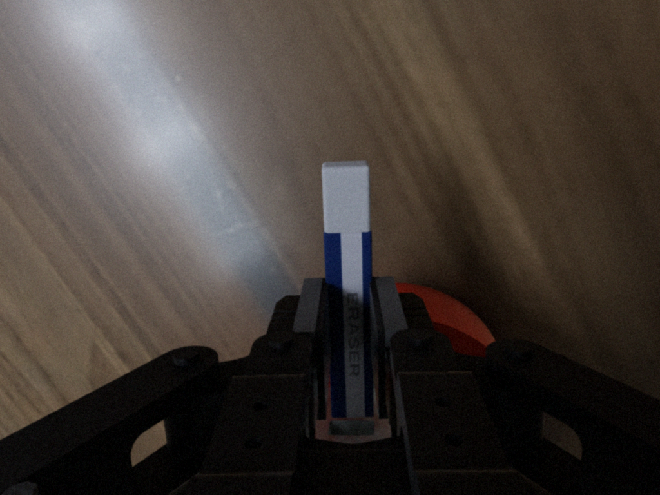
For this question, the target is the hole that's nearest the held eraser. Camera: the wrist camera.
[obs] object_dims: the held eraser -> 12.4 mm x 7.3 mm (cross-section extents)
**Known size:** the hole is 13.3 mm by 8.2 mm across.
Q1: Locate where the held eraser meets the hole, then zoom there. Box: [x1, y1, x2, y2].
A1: [240, 250, 450, 460]
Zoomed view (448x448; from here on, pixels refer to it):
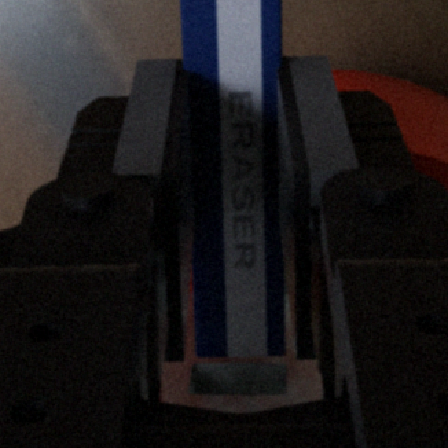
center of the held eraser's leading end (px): (240, 342)
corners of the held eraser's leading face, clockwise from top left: (196, 326), (282, 324), (285, 357), (195, 359)
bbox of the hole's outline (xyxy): [187, 363, 286, 395]
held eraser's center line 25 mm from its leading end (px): (235, 186)
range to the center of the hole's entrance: 17.5 cm
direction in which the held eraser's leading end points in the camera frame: [0.04, 0.93, 0.37]
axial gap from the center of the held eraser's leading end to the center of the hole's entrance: 3.3 mm
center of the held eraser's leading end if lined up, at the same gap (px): (237, 357)
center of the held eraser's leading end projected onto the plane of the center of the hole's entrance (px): (240, 363)
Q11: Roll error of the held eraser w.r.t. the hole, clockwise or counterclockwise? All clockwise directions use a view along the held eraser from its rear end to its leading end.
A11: counterclockwise
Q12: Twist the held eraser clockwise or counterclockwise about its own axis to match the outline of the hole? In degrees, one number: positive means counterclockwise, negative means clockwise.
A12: -4
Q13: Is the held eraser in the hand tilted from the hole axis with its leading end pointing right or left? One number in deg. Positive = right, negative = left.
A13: 0
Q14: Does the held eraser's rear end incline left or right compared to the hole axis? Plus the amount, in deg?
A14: 0°
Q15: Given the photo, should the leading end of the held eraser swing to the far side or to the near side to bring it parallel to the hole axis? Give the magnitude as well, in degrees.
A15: 9° to the near side
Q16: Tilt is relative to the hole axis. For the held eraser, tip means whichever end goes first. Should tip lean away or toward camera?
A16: toward
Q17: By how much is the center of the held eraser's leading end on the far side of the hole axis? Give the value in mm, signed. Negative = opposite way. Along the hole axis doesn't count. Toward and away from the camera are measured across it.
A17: 4.1
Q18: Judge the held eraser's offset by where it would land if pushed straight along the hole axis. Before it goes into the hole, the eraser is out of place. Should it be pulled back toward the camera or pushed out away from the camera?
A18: Pulled back
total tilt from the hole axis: 9°
